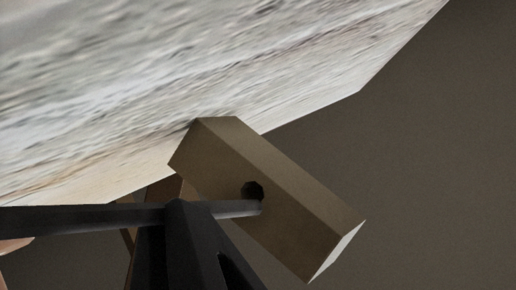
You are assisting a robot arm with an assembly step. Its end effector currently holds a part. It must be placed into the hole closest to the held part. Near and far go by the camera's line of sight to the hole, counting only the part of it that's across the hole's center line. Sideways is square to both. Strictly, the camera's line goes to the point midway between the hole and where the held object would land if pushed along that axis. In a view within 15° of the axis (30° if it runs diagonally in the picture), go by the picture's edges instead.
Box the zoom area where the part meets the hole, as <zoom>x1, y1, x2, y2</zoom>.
<zoom>170, 120, 310, 260</zoom>
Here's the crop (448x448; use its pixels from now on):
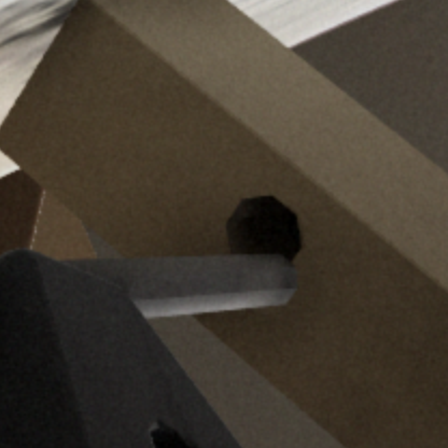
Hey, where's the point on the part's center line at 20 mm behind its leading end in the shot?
[195, 284]
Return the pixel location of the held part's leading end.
[275, 279]
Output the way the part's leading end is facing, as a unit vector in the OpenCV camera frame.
[0.35, 0.07, 0.93]
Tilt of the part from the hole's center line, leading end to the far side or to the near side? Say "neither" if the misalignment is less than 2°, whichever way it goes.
far side
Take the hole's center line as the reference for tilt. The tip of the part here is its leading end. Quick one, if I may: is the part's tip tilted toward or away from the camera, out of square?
Away
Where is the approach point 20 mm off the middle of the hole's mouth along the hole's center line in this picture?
[179, 264]
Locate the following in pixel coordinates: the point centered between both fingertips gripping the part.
[12, 293]
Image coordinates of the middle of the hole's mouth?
[263, 235]
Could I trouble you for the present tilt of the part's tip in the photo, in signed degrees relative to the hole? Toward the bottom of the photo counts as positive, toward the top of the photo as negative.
+6°
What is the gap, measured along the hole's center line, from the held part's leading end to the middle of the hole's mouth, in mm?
11.6 mm
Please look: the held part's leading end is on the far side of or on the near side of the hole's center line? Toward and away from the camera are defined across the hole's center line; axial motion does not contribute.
near side
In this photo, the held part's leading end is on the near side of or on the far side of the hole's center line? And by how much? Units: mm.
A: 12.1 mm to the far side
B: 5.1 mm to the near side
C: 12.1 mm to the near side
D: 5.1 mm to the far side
B
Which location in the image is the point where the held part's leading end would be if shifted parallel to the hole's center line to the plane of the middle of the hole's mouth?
[319, 262]
